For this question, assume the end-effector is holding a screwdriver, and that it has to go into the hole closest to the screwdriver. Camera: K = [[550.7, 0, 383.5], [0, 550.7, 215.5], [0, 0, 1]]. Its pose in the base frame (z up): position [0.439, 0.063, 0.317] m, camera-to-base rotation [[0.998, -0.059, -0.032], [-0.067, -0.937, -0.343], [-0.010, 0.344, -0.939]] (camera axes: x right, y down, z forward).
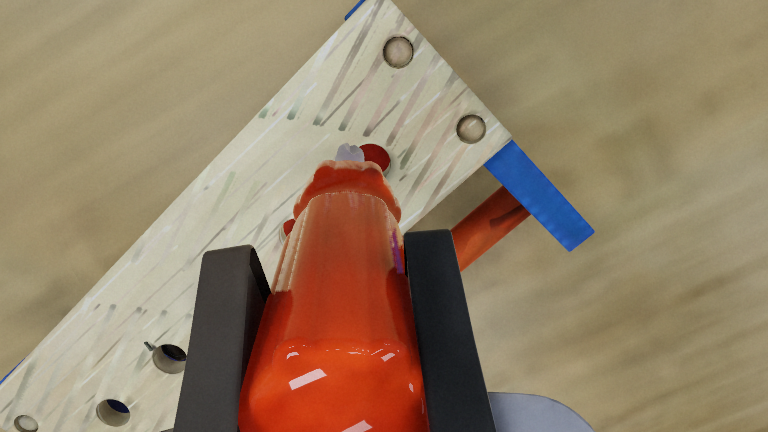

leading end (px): [348, 149]
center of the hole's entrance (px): [370, 163]

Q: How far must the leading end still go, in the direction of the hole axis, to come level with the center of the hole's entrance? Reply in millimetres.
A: Can't tell exactly when looking along the axis: about 8 to 29 mm. A side view would settle it.
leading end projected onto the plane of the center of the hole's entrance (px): [351, 141]
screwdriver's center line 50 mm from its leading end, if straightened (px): [335, 194]
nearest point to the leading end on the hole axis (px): [369, 172]

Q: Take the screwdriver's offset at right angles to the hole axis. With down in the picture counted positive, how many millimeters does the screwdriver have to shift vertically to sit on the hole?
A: 8.0 mm

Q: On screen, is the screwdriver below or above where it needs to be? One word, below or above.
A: above

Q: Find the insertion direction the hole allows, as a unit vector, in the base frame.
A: [0.00, 0.00, -1.00]

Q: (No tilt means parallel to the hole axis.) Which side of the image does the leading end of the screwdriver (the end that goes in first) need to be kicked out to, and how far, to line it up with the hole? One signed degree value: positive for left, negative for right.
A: -4°

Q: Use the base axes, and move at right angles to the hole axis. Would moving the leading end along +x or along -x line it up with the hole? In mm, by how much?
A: +x, 6.3 mm

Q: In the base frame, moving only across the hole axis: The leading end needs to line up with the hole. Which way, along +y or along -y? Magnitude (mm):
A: -y, 8.4 mm

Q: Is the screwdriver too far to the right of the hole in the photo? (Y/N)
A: N

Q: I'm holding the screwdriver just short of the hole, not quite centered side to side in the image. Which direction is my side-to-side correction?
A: Rightward.

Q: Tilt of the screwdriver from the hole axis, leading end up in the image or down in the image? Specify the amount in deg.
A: up, 1°

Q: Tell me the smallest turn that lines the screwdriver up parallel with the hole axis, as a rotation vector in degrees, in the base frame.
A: [-1, -4, 0]

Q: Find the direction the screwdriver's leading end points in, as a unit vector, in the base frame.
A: [-0.06, 0.02, -1.00]
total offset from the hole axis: 10.5 mm
